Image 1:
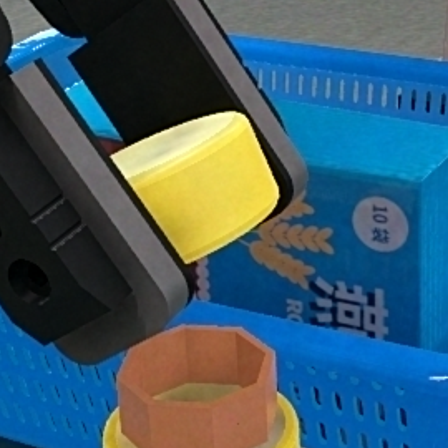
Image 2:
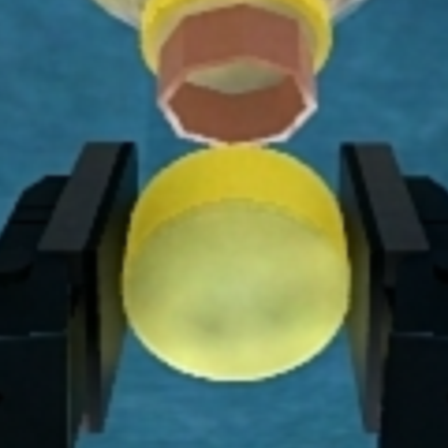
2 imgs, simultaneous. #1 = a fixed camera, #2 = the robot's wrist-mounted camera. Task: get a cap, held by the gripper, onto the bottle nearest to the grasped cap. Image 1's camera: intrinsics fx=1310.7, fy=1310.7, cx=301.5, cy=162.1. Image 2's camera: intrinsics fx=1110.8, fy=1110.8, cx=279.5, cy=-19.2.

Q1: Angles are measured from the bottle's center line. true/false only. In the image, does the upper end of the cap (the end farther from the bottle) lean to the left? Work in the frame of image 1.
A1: true
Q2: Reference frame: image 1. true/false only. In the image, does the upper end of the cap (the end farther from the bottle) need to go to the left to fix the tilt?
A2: false
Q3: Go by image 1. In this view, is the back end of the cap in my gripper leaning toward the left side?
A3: Yes
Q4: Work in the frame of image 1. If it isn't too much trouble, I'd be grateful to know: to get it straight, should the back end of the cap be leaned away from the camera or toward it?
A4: Toward
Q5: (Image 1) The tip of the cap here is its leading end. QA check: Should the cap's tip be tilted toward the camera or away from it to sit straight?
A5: The tip should be tilted 13° away from the camera.
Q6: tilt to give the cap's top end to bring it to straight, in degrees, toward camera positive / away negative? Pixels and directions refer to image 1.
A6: +13°
